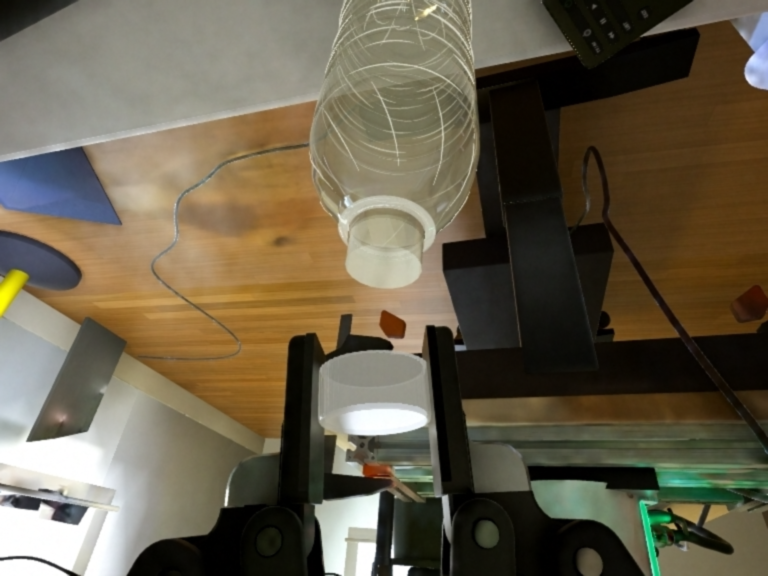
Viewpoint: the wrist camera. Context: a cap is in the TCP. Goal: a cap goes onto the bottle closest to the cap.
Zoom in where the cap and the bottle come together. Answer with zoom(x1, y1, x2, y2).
zoom(260, 240, 550, 530)
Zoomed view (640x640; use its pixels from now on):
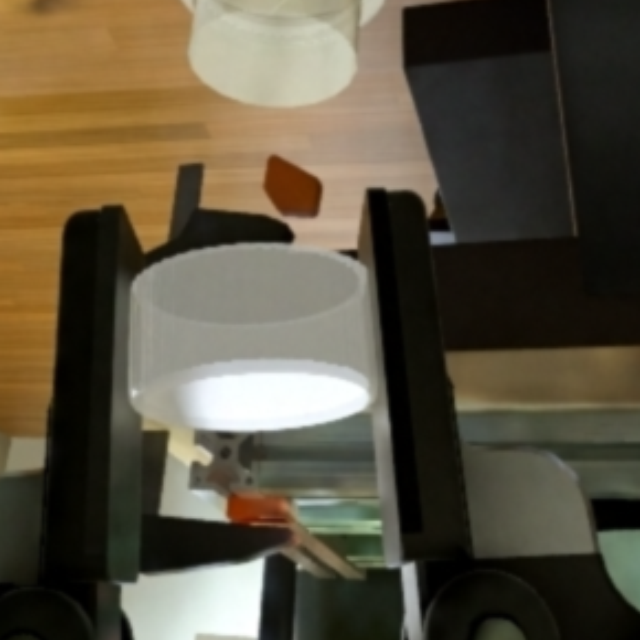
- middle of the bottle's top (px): (272, 62)
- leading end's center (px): (252, 289)
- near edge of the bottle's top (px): (277, 9)
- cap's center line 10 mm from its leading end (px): (255, 373)
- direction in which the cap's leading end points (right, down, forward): [-0.05, -0.86, 0.52]
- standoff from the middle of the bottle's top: 35 mm
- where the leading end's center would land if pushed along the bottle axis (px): (274, 54)
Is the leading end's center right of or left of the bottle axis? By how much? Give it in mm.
0 mm
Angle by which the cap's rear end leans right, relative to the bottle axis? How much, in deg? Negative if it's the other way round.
7.0
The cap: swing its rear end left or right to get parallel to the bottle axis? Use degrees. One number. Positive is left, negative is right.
7.0
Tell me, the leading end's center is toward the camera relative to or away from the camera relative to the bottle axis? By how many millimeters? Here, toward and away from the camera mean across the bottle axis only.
toward, 2 mm
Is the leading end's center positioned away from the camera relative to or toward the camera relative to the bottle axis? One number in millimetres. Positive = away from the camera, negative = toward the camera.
-2
